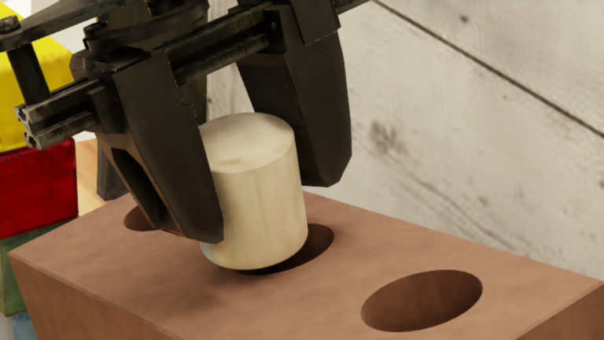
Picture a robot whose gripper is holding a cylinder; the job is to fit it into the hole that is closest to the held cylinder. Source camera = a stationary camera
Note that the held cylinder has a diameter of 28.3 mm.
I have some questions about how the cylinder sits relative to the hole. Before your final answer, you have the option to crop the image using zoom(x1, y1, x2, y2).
zoom(140, 90, 390, 340)
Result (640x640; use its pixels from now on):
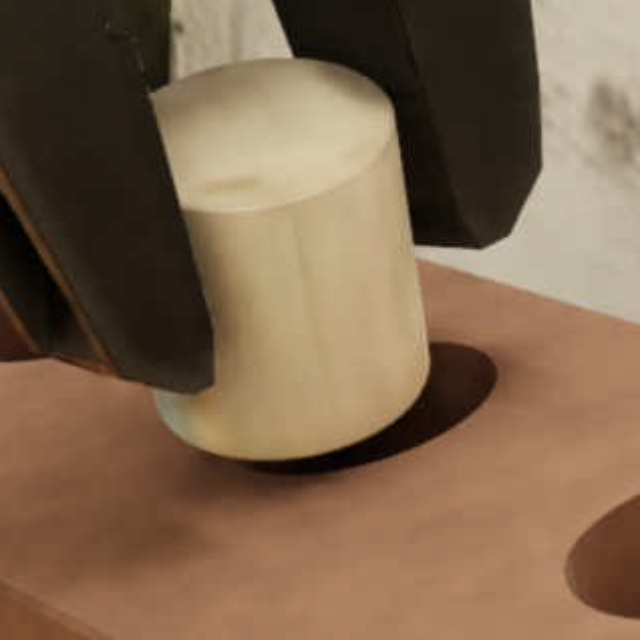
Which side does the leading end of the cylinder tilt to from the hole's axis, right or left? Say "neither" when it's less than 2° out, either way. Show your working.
Leading end at (293, 380)
30 mm back along its center line: (251, 131)
If it were straight, that would be at (212, 114)
The difference has a component of 32.8 px right
At about 10.1 px/mm, that's 32.8 / 10.1 = 3.2 mm
Its rear end leans asin(3.2 / 30) = 6° that way, so its leading end points left
Answer: left
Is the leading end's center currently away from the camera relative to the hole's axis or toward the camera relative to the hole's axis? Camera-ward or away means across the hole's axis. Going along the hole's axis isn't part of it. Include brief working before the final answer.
Leading end at (293, 380), hole at (360, 406)
Gap along the axis ≈ 5.9 mm
Pushed straight in, it lands at (308, 431)
Its miss has a component of 8.8 px toward the camera
Scale that way ≈ 3.8 px/mm
Offset = 8.8 / 3.8 = 2.3 mm
Answer: toward
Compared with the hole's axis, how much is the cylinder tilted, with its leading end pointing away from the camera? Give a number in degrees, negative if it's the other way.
12
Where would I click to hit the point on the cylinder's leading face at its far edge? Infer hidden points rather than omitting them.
(274, 307)
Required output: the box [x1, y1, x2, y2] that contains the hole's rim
[224, 341, 496, 474]
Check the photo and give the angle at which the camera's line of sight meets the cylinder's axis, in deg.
56
